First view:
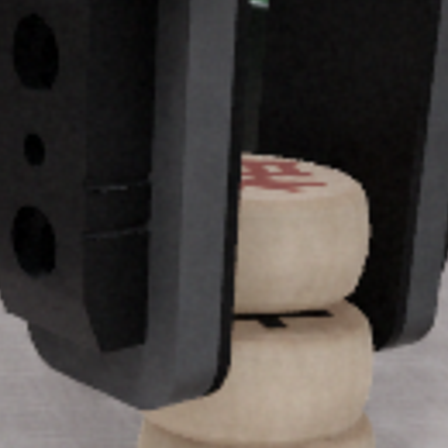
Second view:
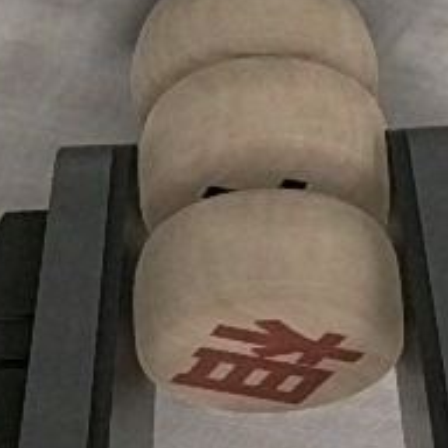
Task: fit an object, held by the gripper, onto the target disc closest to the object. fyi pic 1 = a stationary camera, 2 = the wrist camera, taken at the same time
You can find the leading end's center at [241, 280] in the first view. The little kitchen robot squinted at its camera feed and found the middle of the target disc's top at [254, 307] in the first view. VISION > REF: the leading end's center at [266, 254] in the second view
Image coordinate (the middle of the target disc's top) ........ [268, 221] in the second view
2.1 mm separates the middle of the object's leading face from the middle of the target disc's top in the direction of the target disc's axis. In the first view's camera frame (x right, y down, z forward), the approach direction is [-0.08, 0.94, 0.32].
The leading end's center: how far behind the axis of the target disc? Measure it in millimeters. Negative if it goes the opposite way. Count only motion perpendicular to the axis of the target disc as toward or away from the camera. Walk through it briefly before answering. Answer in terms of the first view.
The first view: leading end at [241, 280], target disc at [254, 307]
The second view: leading end at [266, 254], target disc at [268, 221]
Let g be the gap along the axis, d the offset away from the first view's camera, and s the offset to the right in the first view
s ≈ -1.4 mm
In the first view it looks 2.6 mm out along the axis: 0.96 g + 0.28 d = 2.6
In the second view it looks -0.4 mm across the axis (right is positive): -0.68 d - 0.73 s = -0.4
Solving: g = 2.1 mm, d = 2.1 mm
=> 2.1
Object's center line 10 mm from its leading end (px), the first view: [248, 183]
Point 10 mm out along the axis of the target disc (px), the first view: [260, 209]
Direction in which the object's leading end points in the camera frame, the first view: [-0.09, 0.94, 0.34]
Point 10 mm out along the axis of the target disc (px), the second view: [273, 318]
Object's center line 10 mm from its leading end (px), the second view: [270, 353]
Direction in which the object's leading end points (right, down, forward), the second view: [-0.04, -0.76, 0.64]
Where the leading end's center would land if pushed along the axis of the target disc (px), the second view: [265, 235]
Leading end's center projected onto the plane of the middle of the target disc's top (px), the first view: [240, 301]

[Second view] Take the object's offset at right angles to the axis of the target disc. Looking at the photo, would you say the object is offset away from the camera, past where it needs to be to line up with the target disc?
Yes
